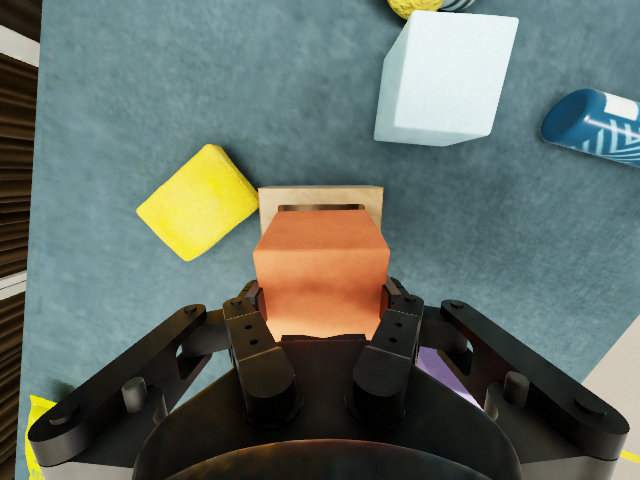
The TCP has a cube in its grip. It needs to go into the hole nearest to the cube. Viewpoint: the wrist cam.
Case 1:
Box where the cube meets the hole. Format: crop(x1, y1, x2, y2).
crop(250, 190, 410, 350)
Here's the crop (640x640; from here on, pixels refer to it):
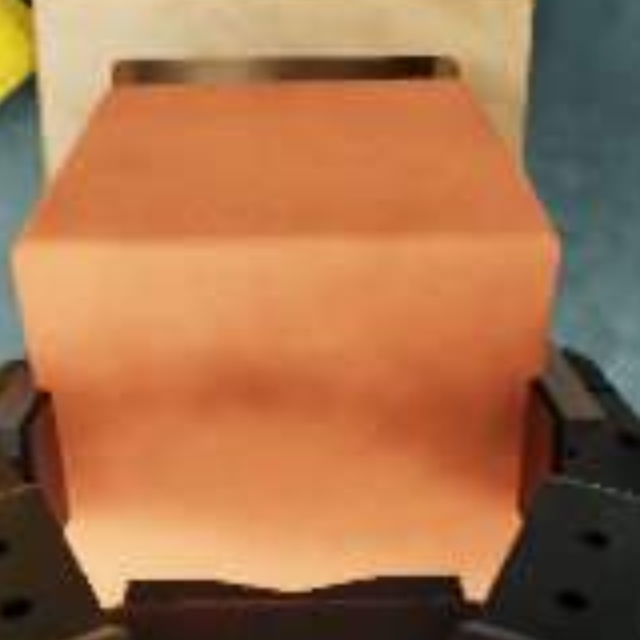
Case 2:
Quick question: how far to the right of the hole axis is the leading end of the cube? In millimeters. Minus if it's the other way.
0.4
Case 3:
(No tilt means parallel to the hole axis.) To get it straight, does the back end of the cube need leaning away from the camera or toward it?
Toward the camera
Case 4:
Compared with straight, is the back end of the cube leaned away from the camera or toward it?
Away from the camera
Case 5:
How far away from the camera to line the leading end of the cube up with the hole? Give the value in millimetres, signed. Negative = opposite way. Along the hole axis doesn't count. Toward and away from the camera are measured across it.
0.2
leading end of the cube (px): (288, 239)
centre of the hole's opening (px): (285, 224)
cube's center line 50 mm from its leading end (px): (291, 381)
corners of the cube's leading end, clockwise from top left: (105, 83), (465, 76), (445, 375), (136, 380)
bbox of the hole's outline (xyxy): [109, 56, 460, 377]
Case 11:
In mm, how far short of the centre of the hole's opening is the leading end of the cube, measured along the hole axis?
Can't tell exactly from this far: probably 7 to 29 mm. A closer look would settle it.
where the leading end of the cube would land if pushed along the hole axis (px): (287, 223)
